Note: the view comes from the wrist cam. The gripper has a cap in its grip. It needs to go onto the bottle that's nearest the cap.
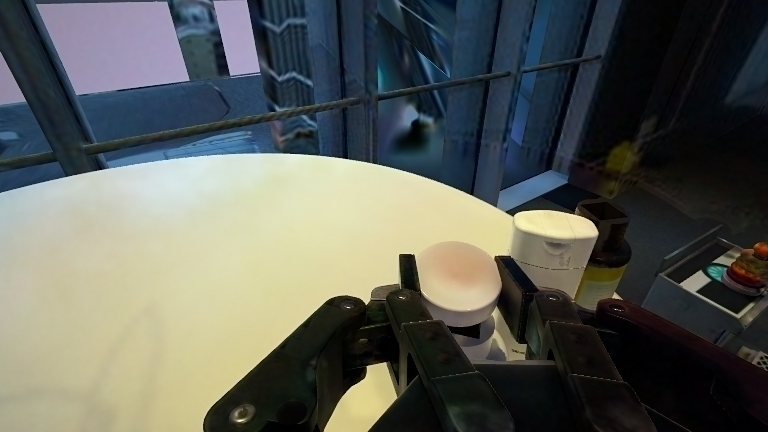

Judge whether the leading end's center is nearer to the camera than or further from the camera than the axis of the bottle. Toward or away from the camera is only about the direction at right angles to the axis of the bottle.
nearer
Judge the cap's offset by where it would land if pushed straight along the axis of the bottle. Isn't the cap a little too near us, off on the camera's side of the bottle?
Yes
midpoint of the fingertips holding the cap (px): (452, 274)
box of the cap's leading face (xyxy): [411, 256, 498, 327]
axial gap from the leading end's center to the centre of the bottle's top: 24.4 mm
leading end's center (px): (453, 289)
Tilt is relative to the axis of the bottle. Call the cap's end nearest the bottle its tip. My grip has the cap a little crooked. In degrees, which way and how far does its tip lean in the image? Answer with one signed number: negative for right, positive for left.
2°
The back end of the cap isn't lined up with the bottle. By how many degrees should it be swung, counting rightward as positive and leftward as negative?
-2°
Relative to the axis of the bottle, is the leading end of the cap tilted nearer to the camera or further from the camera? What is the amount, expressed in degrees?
further, 10°
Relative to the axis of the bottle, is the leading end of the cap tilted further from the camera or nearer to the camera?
further
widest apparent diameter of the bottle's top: 70 px
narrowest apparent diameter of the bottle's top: 51 px
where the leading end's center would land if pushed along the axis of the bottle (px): (449, 324)
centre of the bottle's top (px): (460, 318)
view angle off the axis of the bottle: 43°
